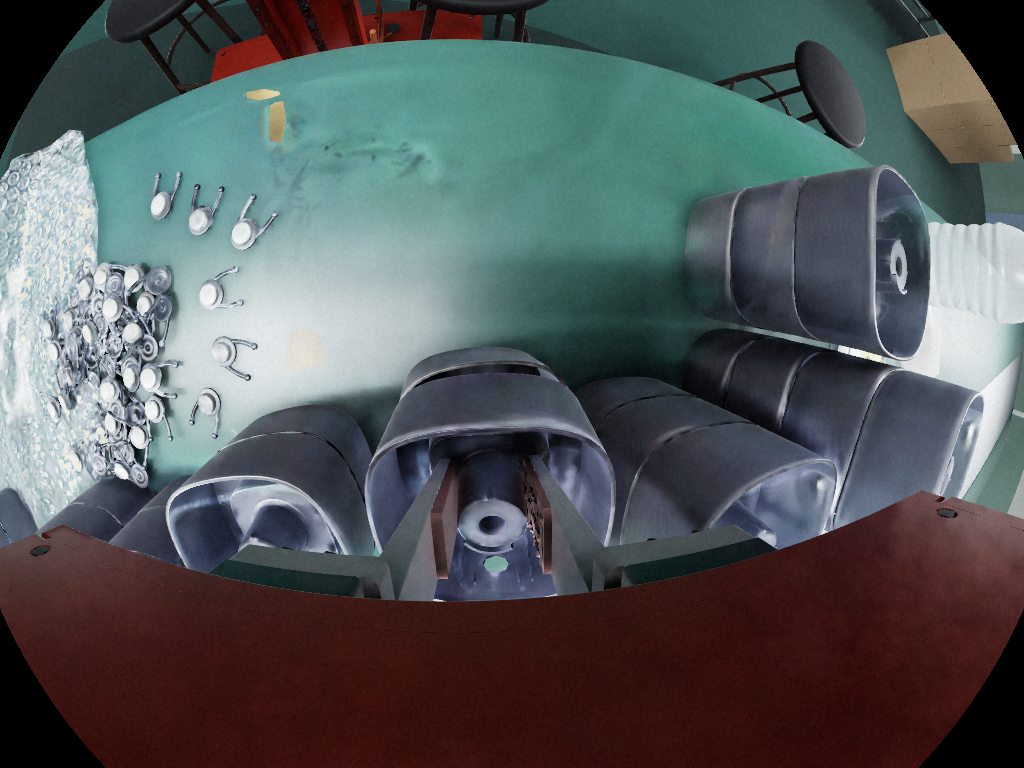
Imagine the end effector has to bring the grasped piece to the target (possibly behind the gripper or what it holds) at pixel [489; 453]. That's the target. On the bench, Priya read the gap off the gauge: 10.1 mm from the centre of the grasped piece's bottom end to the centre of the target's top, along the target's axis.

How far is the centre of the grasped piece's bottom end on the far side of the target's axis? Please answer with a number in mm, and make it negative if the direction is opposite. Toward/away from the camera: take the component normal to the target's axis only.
-0.5

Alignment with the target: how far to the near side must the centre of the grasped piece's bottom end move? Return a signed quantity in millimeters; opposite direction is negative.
-0.5

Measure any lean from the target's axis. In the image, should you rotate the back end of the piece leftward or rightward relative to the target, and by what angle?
Rightward, 10°

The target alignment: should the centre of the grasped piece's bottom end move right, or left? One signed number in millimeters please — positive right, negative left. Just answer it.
1.4

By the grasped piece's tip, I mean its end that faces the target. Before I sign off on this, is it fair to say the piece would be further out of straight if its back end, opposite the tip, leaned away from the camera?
Yes

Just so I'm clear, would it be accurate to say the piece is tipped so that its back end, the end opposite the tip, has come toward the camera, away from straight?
No

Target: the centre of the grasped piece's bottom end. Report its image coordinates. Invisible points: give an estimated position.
(489, 463)

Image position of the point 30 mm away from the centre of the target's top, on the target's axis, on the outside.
(501, 485)

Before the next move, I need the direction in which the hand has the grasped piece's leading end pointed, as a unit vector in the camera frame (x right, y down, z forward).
[-0.07, -0.39, 0.92]

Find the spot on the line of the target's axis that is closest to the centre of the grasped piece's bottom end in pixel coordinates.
(493, 463)

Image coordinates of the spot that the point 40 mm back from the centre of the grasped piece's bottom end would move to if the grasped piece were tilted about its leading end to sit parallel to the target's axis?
(508, 515)

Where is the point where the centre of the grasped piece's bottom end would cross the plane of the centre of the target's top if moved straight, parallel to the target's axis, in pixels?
(486, 453)
